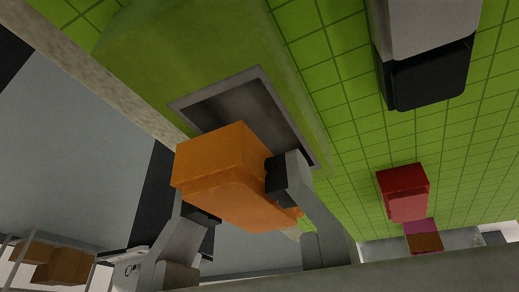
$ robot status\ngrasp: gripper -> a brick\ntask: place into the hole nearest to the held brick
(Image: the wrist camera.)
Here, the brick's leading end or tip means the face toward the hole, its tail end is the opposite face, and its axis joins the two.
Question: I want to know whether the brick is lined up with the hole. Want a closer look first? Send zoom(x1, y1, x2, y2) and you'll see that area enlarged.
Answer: zoom(120, 30, 370, 280)
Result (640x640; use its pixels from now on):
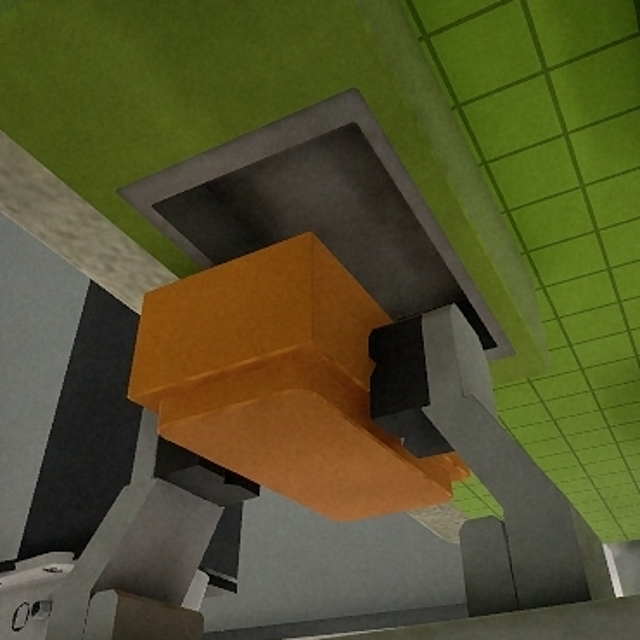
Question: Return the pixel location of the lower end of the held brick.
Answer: (323, 349)
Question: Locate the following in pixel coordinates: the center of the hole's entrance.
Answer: (350, 286)
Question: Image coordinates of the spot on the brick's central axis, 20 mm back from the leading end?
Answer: (325, 450)
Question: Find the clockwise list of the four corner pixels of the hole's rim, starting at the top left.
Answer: (149, 205), (355, 120), (498, 347), (347, 385)
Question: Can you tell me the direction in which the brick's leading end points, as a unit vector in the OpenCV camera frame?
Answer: [-0.04, -0.83, 0.56]
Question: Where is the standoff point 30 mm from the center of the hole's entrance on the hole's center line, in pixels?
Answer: (353, 438)
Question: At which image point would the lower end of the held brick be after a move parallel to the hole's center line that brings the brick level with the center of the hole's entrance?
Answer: (324, 316)
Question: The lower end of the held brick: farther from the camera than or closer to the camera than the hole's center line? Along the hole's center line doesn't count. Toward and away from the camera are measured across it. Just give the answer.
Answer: Farther
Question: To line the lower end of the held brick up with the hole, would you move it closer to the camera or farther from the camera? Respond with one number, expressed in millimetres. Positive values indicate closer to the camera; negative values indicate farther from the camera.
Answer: 9.8
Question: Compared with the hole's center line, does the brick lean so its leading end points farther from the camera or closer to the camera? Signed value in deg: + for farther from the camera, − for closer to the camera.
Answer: -1
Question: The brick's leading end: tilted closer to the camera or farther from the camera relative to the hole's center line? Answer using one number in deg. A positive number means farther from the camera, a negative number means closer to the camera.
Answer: -1
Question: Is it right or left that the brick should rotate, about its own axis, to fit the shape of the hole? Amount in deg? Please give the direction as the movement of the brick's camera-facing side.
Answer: Right, 1 degree
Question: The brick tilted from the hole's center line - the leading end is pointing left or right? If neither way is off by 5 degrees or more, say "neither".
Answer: neither
